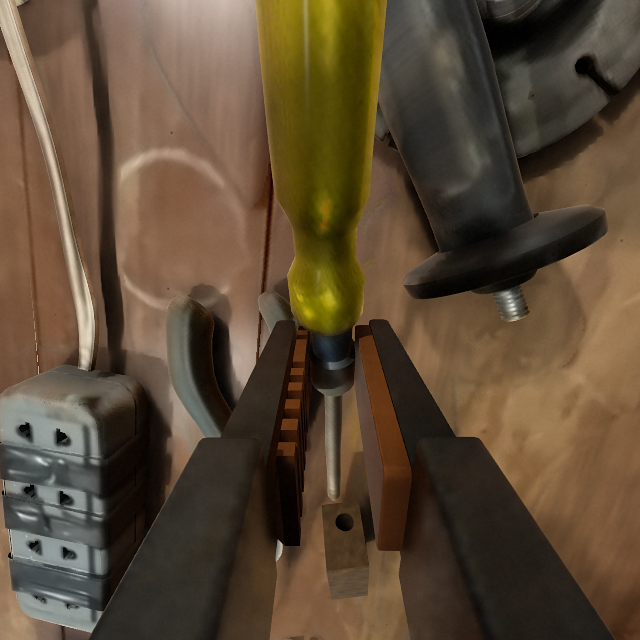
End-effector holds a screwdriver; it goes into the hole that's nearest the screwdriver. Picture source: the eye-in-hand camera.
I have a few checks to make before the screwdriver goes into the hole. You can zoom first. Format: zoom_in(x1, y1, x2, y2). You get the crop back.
zoom_in(270, 470, 380, 580)
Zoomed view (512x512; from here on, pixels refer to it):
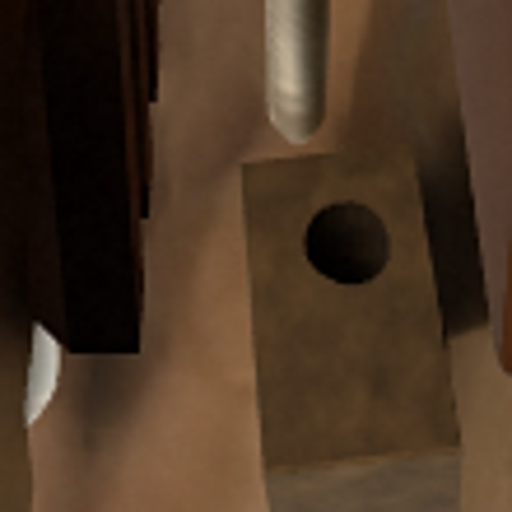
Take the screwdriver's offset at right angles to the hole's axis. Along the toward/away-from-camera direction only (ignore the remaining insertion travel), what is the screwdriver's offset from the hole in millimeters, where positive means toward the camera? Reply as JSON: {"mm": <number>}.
{"mm": -5.9}
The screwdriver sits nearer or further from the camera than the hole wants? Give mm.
Further, 5.9 mm.
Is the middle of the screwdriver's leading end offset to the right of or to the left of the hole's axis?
Left
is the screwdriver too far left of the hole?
yes
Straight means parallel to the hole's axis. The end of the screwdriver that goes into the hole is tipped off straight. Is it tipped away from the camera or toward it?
away
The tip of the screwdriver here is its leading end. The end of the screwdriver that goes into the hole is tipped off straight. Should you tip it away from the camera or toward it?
toward
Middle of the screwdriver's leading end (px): (297, 134)
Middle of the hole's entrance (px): (347, 243)
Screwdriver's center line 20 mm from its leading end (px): (299, 26)
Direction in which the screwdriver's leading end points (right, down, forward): [0.02, 0.76, 0.65]
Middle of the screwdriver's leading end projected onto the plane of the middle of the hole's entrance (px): (301, 171)
